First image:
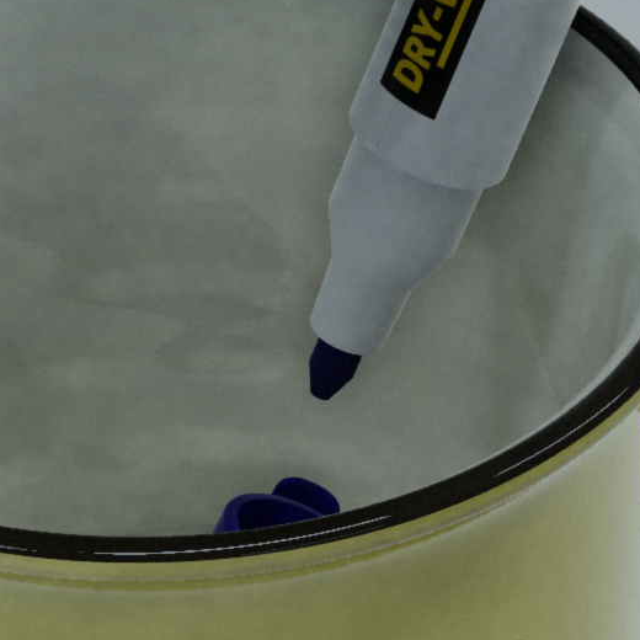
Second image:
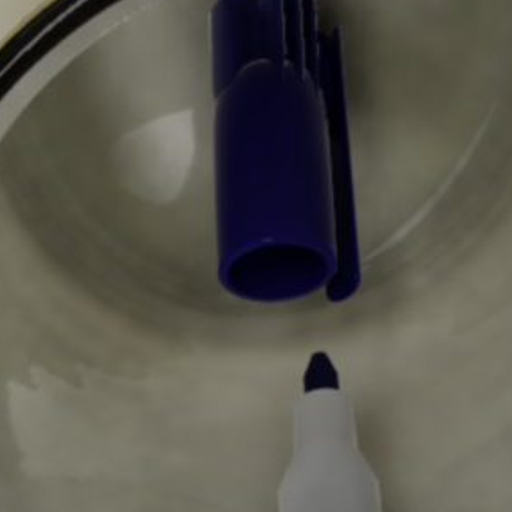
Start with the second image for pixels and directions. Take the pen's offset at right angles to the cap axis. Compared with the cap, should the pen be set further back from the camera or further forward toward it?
Further back
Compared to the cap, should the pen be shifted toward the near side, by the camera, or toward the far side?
Toward the far side, 2.5 mm.
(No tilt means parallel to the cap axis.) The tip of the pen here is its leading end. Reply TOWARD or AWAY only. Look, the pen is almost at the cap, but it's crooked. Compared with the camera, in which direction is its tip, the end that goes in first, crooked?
AWAY
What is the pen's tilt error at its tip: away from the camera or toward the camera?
The tip is off by 7° away from the camera.
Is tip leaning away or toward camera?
away
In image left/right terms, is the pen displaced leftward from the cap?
No
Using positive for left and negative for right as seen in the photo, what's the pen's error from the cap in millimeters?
-4.8 mm
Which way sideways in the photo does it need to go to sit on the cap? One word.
left
